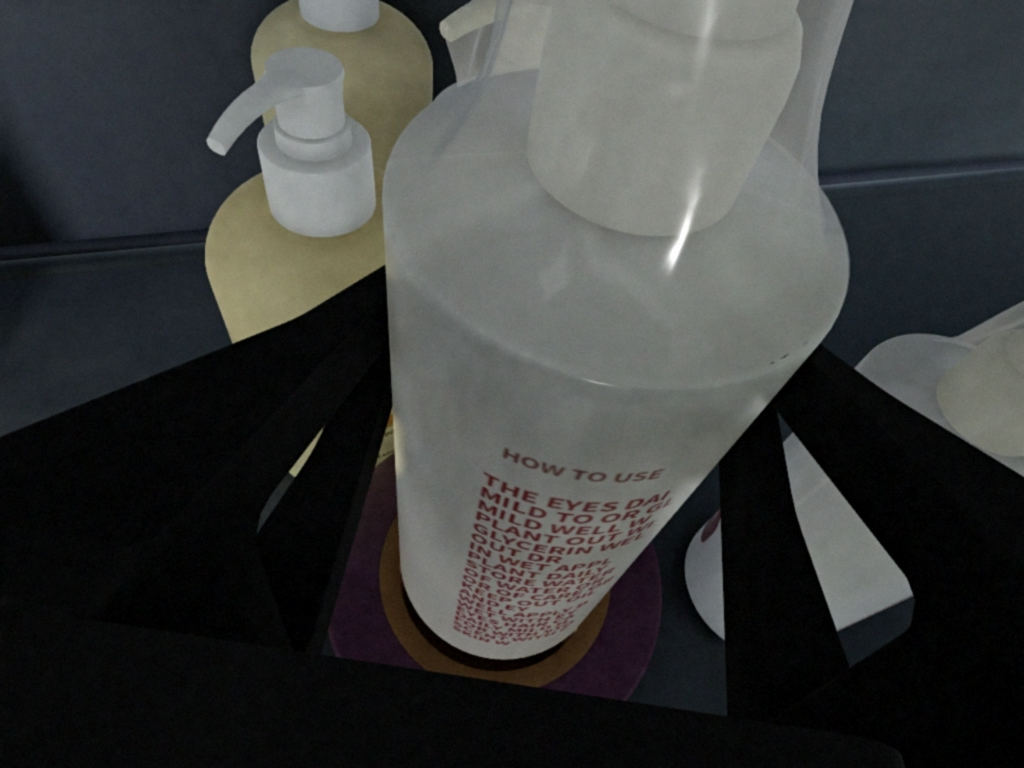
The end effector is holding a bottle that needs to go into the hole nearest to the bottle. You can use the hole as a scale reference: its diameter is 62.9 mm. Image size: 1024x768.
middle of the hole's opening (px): (497, 567)
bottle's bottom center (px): (501, 554)
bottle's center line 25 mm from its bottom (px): (512, 521)
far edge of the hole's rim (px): (523, 484)
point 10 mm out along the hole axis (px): (500, 556)
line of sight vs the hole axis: 20°
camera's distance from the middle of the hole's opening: 21.5 cm
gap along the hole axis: 21.7 mm
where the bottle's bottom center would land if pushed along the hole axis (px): (494, 577)
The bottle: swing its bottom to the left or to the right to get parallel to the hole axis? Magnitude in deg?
0°
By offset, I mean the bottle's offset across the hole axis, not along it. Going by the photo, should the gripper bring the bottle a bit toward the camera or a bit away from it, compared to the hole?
A bit away from the camera, 3.7 mm.
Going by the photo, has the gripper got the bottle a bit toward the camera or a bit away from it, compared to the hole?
A bit toward the camera, 3.7 mm.
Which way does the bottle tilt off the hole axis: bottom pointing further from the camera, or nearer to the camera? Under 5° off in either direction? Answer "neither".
neither
